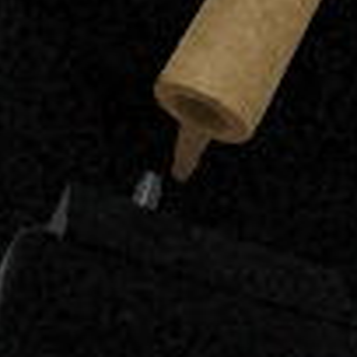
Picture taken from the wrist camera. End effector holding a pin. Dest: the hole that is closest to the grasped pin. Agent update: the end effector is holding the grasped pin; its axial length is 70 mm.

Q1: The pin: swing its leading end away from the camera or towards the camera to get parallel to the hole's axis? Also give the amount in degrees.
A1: towards, 2 degrees

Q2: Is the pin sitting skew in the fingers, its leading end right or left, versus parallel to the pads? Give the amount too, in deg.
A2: Hard to tell from this view: probably between 25 degrees left and 11 degrees right. A closer look or another angle would help.

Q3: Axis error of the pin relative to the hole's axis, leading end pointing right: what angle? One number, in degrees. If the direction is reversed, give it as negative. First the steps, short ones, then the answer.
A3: Leading end at [153, 174]
10 mm back along its center line: [141, 211]
If it were straight, that would be at [132, 208]
The difference has a component of 8.8 px right
At about 4.1 px/mm, that's 8.8 / 4.1 = 2.1 mm
Its back end leans asin(2.1 / 10) = 12° that way, so its leading end points left
Final answer: -12

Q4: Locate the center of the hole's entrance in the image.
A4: [200, 113]

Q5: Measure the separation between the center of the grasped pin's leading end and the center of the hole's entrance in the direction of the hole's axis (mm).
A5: 18.0 mm

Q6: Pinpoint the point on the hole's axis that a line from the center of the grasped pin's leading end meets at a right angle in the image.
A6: [165, 174]

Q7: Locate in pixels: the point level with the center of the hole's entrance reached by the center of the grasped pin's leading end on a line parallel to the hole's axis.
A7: [187, 115]
